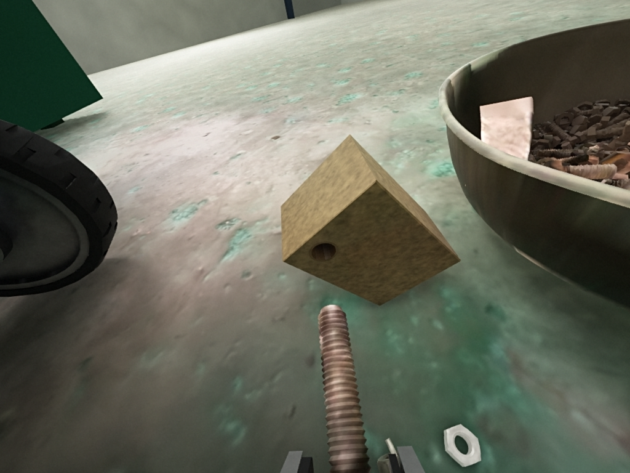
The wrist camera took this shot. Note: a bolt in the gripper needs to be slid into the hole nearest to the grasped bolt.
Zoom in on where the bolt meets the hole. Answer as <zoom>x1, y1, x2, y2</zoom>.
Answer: <zoom>180, 183, 470, 473</zoom>
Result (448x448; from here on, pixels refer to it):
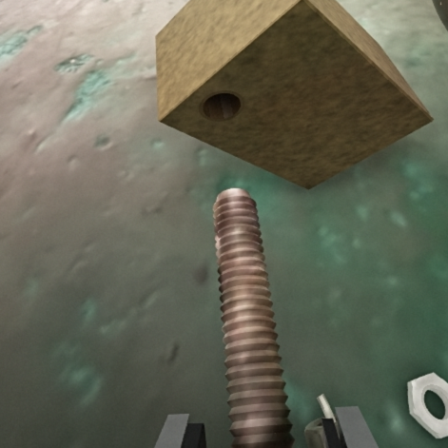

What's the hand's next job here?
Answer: Tilt the bolt's rear end 3° to the right, pivoting on its leading end. Move the bolt 1.6 mm to the right and 3.6 mm toward the viewer. Then push it straight in.

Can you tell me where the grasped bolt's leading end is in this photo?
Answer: (233, 196)

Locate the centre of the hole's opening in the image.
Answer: (221, 106)

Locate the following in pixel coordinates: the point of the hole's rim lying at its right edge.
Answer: (240, 102)

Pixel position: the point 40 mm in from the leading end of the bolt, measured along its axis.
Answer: (256, 387)

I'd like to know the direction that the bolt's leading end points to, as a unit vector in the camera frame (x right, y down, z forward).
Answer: [-0.06, -0.70, 0.71]

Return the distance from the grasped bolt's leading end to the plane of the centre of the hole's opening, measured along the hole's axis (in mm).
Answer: 29.5 mm

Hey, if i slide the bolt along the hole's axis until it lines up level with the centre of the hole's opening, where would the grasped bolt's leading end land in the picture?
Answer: (218, 114)

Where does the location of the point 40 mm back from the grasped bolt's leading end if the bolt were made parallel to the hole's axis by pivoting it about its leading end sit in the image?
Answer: (268, 385)
